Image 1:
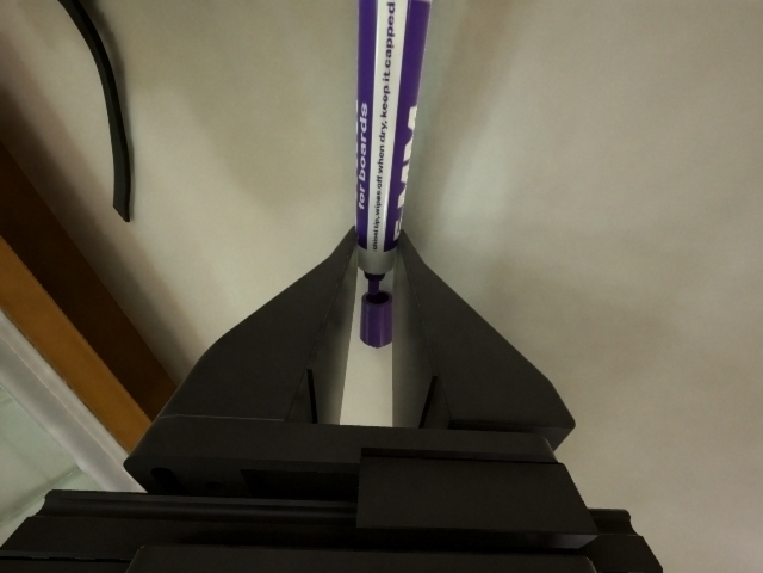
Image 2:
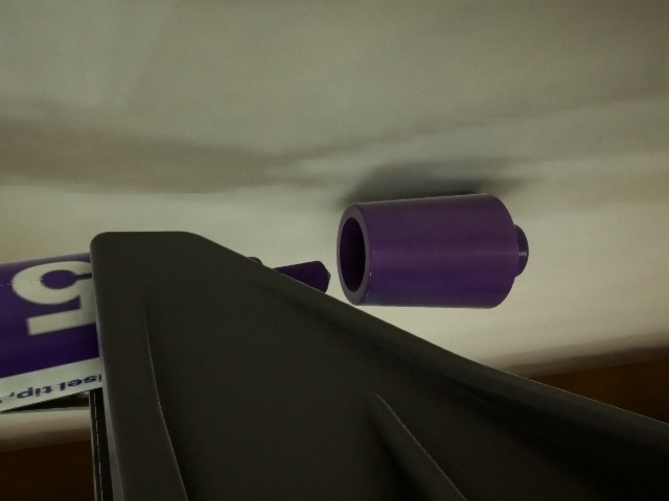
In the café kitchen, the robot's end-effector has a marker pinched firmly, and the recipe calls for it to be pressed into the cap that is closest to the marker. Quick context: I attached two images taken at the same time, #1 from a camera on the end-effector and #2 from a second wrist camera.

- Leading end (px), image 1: (373, 293)
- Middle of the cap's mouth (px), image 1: (377, 297)
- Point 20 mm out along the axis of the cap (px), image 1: (377, 259)
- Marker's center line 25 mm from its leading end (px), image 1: (376, 250)
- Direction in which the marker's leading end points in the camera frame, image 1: [-0.07, 0.72, 0.69]
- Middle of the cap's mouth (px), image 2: (351, 254)
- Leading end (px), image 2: (331, 275)
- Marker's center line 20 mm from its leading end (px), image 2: (202, 299)
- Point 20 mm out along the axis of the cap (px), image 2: (217, 258)
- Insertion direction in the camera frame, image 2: [0.95, -0.02, 0.32]
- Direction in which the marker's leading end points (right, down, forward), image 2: [0.84, -0.14, 0.52]
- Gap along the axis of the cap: 3.4 mm
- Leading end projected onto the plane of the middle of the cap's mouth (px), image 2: (352, 274)
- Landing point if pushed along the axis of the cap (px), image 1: (373, 300)
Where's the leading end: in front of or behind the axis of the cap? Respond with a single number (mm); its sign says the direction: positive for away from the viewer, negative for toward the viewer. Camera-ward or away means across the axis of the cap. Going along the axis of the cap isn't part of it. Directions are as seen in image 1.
-2.1
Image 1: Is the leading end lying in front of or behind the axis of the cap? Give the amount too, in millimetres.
2.1 mm in front
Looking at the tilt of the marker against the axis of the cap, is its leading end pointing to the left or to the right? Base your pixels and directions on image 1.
Left
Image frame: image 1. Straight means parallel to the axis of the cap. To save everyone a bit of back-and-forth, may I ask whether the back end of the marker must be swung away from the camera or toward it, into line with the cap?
Away
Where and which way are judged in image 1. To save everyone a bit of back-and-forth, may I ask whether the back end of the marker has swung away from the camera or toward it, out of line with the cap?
Toward
